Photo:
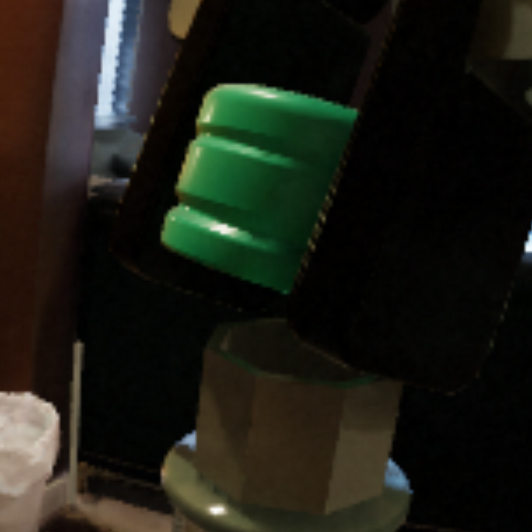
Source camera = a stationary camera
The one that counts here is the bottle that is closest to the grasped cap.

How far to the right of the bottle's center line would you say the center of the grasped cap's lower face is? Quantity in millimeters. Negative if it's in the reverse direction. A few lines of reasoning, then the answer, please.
Leading end at (282, 278), bottle at (307, 349)
Gap along the axis ≈ 6.5 mm
Pushed straight on, it lands at (274, 339)
Its miss has a component of 33.5 px to the left
Scale that way ≈ 9.84 px/mm
Offset = 33.5 / 9.84 = 3.4 mm
Answer: -3.4
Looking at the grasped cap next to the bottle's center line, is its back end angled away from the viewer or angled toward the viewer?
away
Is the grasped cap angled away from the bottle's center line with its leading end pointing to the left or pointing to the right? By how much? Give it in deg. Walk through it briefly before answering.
Leading end at (282, 278)
10 mm back along its center line: (311, 184)
If it were straight, that would be at (294, 181)
The difference has a component of 16.6 px to the right
At about 10.0 px/mm, that's 16.6 / 10.0 = 1.7 mm
Its back end leans asin(1.7 / 10) = 10° that way, so its leading end points to the left
Answer: left, 10 degrees
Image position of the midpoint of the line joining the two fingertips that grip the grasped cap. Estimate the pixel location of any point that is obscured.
(281, 319)
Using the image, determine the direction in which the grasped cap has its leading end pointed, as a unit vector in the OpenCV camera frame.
[-0.29, 0.96, -0.04]
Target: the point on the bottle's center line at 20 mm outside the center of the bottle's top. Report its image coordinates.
(333, 151)
